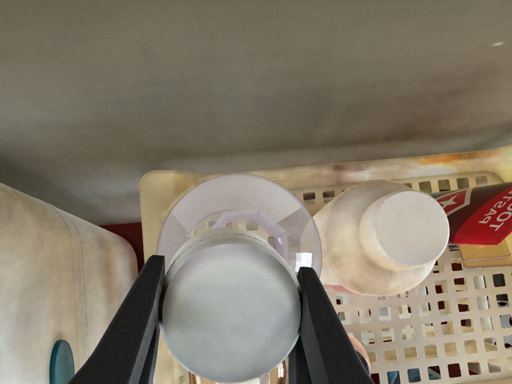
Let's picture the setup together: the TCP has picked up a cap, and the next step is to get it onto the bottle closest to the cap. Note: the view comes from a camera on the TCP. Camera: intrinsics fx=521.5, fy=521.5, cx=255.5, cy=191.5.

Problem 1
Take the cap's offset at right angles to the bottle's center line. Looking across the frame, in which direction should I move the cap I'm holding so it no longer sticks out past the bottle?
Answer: To the right.
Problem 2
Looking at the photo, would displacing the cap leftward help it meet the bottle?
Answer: No
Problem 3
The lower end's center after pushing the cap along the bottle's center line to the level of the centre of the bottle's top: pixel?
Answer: (226,288)
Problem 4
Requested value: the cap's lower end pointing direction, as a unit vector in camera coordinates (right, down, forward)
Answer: [-0.10, 0.00, 1.00]
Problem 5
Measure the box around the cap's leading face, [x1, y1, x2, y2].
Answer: [163, 227, 287, 351]
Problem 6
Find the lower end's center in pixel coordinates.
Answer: (226,289)
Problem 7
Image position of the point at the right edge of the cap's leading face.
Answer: (288,288)
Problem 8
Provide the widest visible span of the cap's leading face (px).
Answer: 125 px
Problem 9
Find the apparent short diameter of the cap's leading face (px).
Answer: 122 px
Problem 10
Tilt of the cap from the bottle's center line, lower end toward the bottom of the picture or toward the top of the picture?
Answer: Up
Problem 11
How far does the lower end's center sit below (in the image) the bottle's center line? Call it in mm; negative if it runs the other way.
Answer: +10.6
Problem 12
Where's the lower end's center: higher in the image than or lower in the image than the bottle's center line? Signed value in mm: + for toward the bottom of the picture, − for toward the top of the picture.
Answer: +10.6
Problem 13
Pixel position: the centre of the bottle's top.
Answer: (246,252)
